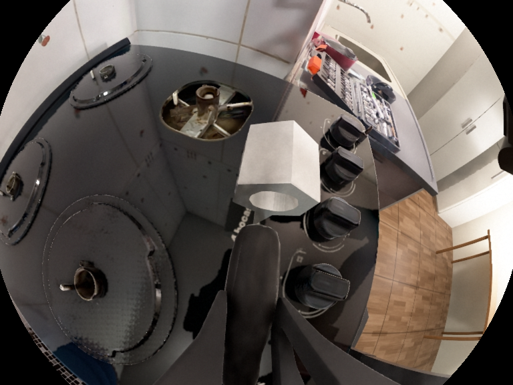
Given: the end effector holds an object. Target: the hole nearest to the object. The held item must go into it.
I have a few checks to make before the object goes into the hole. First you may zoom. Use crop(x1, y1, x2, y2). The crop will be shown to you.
crop(170, 135, 420, 385)
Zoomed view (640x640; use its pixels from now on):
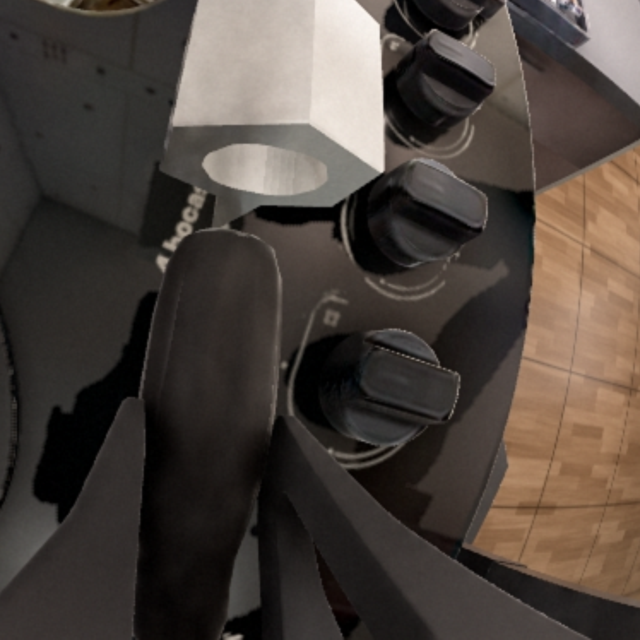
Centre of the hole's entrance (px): [264, 172]
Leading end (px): [227, 238]
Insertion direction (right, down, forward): [0.14, -0.90, 0.42]
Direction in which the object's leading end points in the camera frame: [0.12, -0.85, 0.51]
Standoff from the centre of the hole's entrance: 16.3 mm
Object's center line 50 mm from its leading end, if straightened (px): [193, 469]
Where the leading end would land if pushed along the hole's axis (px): [237, 169]
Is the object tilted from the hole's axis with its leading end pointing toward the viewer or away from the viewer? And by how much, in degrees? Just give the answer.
Away, 6°
